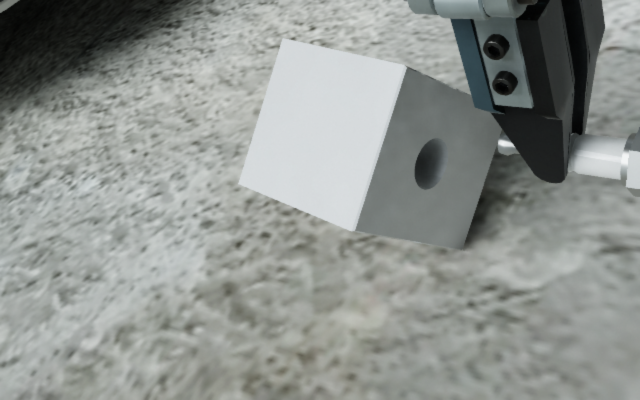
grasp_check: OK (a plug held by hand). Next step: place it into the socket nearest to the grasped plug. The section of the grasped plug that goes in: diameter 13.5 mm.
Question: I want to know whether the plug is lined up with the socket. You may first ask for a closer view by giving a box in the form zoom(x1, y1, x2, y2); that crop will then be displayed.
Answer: zoom(250, 0, 640, 390)
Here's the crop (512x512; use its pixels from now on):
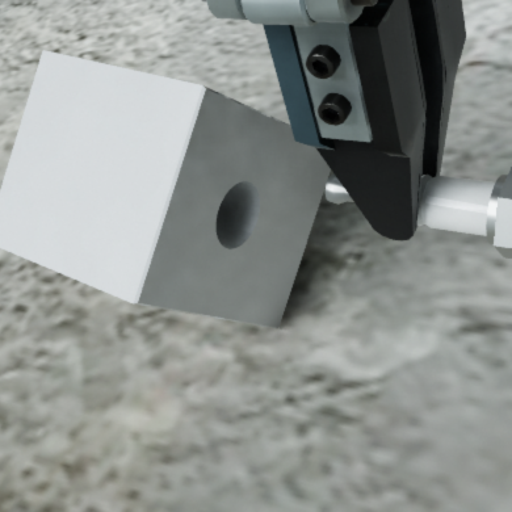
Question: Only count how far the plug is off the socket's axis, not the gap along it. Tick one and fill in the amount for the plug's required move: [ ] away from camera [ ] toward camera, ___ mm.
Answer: Toward camera, 6.4 mm
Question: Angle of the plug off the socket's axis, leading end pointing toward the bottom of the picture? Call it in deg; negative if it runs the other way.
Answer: 8
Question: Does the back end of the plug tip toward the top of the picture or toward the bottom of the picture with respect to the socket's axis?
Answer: up
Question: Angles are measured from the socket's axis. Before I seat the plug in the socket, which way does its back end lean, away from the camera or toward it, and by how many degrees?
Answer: Away from the camera, by 8 degrees.
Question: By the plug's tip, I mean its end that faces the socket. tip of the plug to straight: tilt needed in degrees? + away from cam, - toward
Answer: +8°
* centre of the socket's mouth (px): (238, 215)
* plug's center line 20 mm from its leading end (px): (425, 200)
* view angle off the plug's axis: 67°
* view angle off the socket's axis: 55°
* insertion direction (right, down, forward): [-0.70, -0.28, 0.66]
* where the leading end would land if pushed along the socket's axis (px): (269, 171)
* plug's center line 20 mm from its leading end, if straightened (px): (416, 211)
